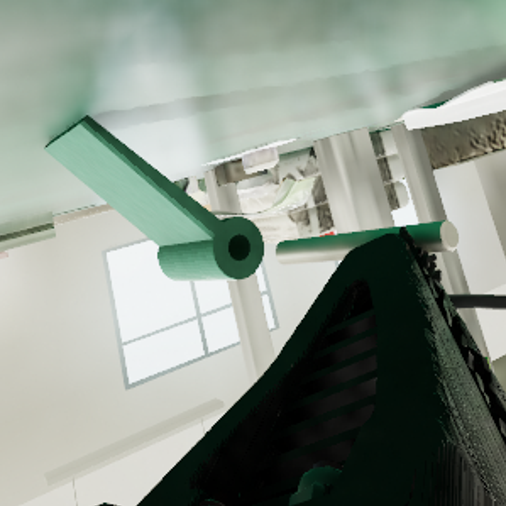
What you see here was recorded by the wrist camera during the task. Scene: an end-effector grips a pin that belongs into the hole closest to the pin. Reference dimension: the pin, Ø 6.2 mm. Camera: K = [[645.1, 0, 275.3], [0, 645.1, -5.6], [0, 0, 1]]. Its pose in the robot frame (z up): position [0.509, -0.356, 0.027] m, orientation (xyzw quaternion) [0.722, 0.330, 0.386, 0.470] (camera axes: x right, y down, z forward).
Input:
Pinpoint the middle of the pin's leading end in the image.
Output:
(282, 253)
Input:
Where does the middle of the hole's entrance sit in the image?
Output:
(239, 247)
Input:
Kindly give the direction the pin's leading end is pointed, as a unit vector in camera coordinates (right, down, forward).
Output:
[-0.65, 0.34, 0.68]
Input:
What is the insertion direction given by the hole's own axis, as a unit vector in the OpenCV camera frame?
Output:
[-0.52, 0.36, 0.77]
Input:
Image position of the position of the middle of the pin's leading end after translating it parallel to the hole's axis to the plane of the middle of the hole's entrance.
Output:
(264, 254)
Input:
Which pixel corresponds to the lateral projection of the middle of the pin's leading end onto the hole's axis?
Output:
(256, 245)
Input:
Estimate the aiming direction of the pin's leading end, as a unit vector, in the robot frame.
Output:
[0.32, -0.95, -0.02]
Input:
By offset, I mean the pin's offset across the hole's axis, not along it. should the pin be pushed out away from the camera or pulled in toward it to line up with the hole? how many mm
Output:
pulled in toward the camera, 8.0 mm
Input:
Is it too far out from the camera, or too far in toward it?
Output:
Too far out from the camera, 8.0 mm.
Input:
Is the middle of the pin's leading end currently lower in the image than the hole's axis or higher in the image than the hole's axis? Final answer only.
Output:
lower
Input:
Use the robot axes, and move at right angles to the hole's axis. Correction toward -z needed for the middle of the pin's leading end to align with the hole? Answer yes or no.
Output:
yes
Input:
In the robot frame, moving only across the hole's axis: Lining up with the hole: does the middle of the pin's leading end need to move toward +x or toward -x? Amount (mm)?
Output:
6.6 mm -x
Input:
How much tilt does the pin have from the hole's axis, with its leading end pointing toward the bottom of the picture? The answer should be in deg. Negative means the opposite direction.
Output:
0.6
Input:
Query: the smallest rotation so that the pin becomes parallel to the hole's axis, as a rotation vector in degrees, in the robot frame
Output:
[-1, 0, 9]
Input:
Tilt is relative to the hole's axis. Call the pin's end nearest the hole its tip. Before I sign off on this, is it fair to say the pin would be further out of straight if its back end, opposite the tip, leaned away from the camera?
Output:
Yes
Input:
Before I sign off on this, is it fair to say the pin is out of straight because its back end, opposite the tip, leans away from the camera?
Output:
Yes
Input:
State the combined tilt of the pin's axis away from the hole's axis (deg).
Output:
8.8
